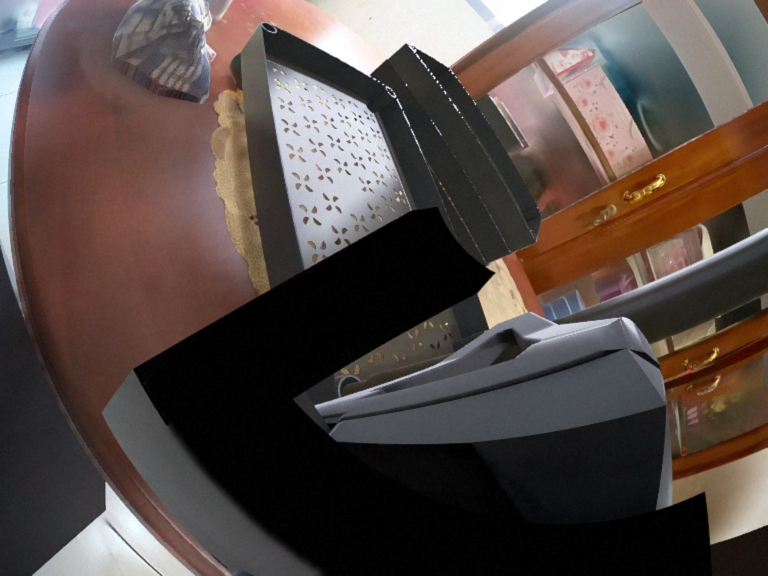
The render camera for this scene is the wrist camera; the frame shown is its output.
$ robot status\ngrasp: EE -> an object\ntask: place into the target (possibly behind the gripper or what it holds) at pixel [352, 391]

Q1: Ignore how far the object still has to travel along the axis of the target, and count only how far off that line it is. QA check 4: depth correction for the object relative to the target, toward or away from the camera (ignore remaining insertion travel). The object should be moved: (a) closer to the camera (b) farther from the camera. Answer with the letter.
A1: b
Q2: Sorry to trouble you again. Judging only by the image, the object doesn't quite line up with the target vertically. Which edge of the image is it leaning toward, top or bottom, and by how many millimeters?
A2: Bottom, 2.8 mm
